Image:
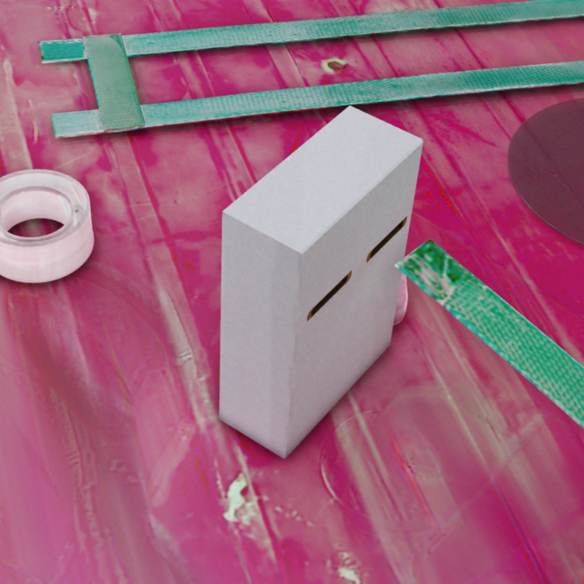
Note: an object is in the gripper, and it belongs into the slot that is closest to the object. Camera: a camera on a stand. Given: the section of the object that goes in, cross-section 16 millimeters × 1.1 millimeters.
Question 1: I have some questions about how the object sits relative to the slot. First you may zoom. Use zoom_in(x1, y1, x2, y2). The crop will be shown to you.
zoom_in(334, 140, 584, 390)
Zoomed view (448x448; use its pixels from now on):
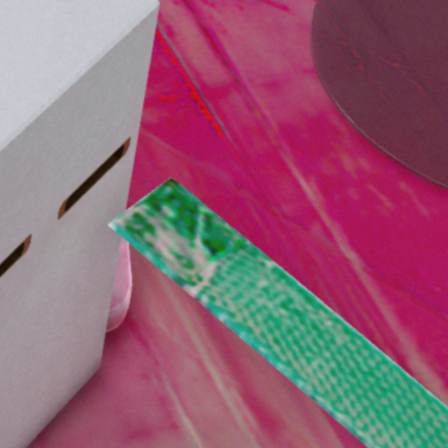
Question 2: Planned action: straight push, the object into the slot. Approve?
No. Swing the object's rear end 14° toward the top of the picture and 2° nearer to the camera, pivoting on its leading end. Roll it 3° clockwise, as seen from its rear end. Then slide it straight in.
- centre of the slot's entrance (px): (94, 177)
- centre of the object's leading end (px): (140, 200)
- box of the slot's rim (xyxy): [64, 143, 124, 213]
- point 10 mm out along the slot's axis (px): (147, 204)
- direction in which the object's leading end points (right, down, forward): [-0.69, -0.65, 0.31]
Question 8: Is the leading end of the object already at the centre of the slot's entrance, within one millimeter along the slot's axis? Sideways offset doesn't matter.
no
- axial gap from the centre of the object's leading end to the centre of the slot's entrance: 8.7 mm
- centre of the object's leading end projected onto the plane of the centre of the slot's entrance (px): (94, 177)
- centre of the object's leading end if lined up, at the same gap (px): (140, 200)
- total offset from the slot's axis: 0.0 mm
